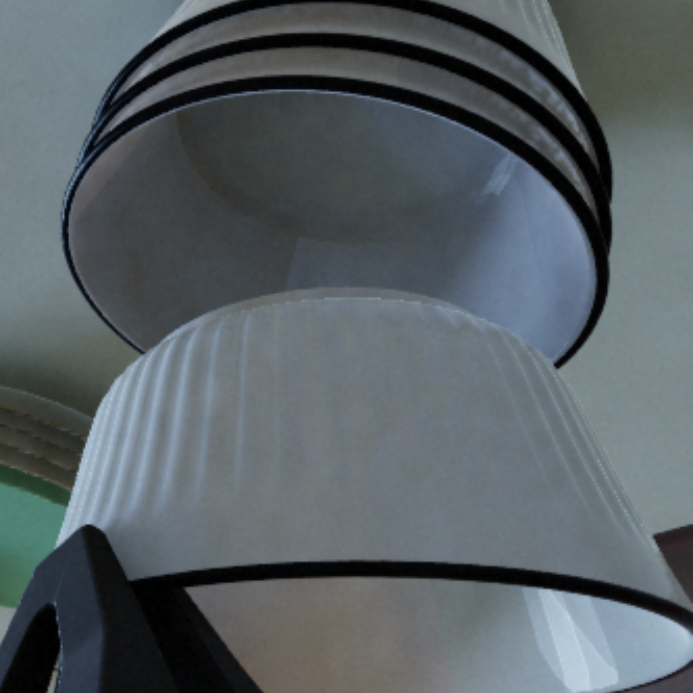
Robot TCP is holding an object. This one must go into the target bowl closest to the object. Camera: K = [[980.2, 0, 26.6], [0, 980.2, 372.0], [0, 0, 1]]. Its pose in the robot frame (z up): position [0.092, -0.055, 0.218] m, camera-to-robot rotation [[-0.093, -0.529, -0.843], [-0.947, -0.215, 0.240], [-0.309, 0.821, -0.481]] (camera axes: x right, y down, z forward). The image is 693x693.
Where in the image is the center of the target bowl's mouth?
[307, 285]
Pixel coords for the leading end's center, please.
[315, 379]
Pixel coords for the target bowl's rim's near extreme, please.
[343, 95]
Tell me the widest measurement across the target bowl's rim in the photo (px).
520
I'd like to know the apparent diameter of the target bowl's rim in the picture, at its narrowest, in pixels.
316
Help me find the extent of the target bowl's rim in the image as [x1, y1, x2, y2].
[72, 94, 588, 418]
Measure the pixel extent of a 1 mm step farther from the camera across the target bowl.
2.8
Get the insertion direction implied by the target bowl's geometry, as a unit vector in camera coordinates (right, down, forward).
[0.31, -0.82, 0.48]
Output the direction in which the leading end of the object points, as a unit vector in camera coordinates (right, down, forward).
[0.06, -0.89, 0.46]
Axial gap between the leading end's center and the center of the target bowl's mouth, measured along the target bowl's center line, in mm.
22.0 mm
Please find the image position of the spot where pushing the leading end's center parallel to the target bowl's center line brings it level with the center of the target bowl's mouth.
[332, 295]
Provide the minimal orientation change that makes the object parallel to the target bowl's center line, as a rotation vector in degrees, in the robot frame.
[-14, 4, 0]
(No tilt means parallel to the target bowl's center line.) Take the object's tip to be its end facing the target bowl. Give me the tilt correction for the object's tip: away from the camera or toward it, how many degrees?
Away from the camera, 5°
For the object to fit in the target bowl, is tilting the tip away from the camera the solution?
Yes
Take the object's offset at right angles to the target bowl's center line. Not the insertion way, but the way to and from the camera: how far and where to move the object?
2.1 mm closer to the camera
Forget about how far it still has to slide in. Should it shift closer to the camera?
Yes
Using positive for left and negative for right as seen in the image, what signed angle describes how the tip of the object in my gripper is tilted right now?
14°
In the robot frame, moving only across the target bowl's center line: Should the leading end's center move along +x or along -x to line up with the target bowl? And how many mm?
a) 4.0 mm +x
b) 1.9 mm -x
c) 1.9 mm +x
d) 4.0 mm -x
c
